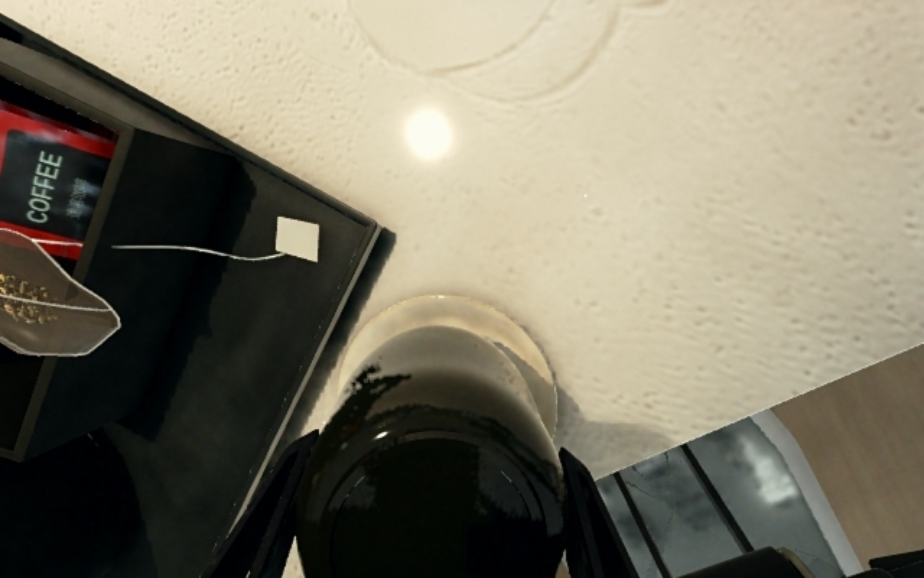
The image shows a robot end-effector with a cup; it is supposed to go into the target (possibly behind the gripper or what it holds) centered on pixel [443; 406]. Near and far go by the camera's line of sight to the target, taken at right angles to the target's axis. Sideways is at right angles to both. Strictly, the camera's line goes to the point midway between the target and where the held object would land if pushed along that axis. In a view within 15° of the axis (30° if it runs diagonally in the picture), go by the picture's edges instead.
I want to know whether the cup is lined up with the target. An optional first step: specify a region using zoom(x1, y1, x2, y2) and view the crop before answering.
zoom(290, 88, 780, 578)
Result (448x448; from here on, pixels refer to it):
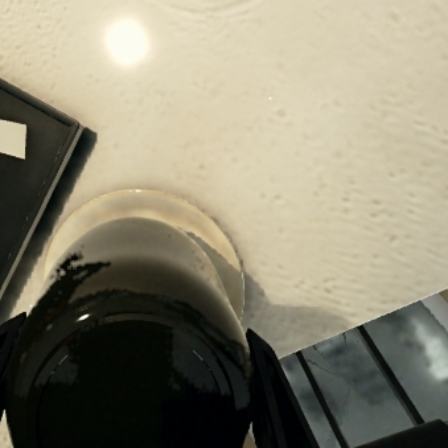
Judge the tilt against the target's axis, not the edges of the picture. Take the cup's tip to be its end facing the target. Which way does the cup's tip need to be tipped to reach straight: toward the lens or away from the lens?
Toward the lens, by 9°.
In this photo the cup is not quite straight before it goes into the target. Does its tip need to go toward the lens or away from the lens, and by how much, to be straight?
Toward the lens, 9°
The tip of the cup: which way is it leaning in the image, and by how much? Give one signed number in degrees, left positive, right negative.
8°
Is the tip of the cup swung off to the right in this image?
No.
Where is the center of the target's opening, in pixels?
(139, 290)
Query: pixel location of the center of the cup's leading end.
(133, 299)
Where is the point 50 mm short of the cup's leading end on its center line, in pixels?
(132, 345)
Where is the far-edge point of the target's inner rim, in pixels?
(104, 369)
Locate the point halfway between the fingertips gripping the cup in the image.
(134, 331)
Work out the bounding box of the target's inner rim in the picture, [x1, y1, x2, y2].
[49, 196, 237, 379]
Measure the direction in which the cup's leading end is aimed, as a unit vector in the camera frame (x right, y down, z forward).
[-0.06, -0.03, 1.00]
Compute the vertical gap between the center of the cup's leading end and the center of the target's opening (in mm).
14.3 mm
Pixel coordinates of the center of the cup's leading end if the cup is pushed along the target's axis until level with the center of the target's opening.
(139, 288)
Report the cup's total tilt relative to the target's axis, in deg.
12°
